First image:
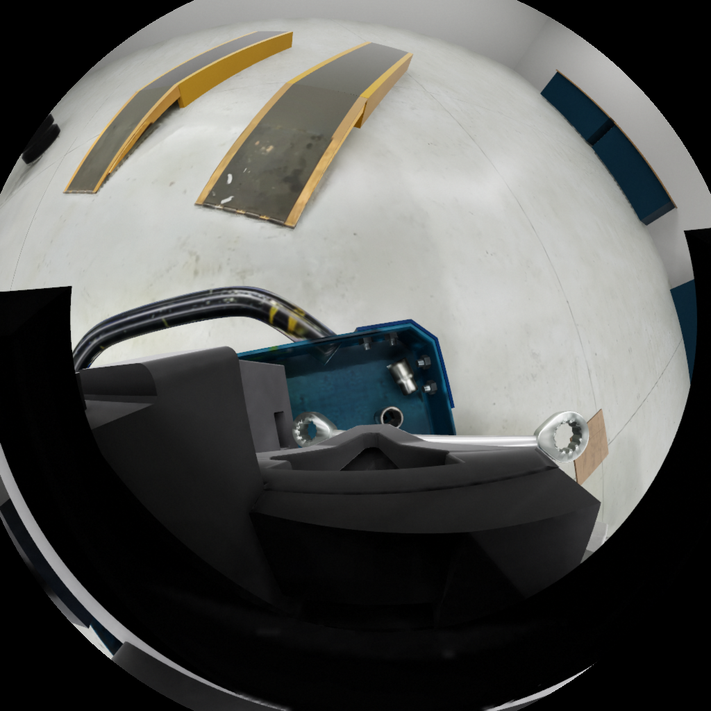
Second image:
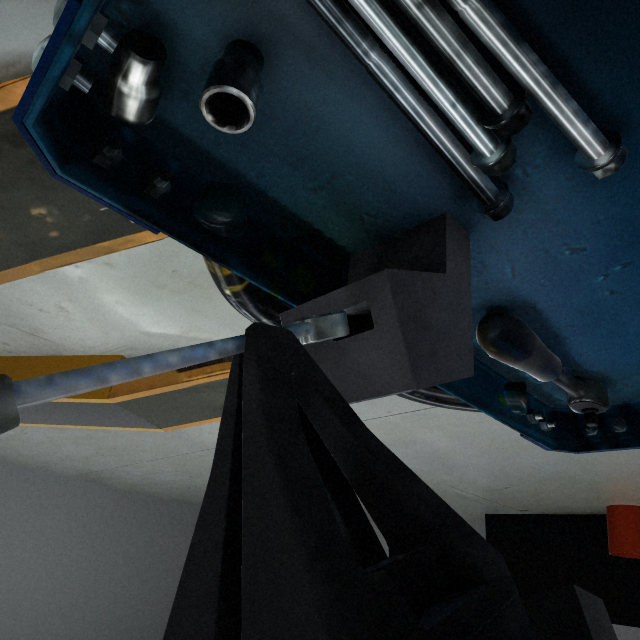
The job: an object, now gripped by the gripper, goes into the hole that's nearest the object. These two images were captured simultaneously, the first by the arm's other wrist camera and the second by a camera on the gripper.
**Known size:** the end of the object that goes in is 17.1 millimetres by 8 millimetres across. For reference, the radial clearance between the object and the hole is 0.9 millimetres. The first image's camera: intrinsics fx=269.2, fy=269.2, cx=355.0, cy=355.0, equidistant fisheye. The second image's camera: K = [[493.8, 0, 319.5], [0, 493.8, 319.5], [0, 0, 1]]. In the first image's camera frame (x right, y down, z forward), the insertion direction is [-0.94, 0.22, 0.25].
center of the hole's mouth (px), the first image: (282, 430)
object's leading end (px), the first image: (296, 428)
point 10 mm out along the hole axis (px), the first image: (299, 428)
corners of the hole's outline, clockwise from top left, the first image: (273, 412), (283, 410), (290, 446), (280, 451)
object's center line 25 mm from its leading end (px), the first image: (343, 433)
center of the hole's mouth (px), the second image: (350, 322)
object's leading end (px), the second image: (334, 323)
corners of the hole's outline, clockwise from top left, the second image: (327, 315), (367, 300), (374, 328), (333, 342)
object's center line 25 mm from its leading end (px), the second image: (293, 333)
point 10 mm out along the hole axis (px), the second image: (331, 322)
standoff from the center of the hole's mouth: 8.4 mm
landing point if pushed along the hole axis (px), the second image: (349, 323)
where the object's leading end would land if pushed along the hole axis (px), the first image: (281, 430)
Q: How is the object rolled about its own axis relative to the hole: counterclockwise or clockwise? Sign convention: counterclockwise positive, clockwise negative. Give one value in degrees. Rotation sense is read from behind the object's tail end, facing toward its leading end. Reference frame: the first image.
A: -8
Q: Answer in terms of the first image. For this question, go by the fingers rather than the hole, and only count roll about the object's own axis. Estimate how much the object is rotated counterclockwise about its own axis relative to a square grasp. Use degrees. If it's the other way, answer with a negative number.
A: -20
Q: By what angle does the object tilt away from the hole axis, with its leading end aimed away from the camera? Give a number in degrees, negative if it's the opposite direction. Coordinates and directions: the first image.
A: 7
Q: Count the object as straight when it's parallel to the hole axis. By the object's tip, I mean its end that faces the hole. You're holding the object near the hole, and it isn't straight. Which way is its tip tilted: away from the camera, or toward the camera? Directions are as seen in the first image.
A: away
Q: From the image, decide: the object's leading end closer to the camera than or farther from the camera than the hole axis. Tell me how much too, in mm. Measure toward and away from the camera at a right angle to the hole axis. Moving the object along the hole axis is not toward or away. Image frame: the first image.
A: 0.4 mm closer
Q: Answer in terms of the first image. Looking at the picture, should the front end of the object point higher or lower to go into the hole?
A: lower
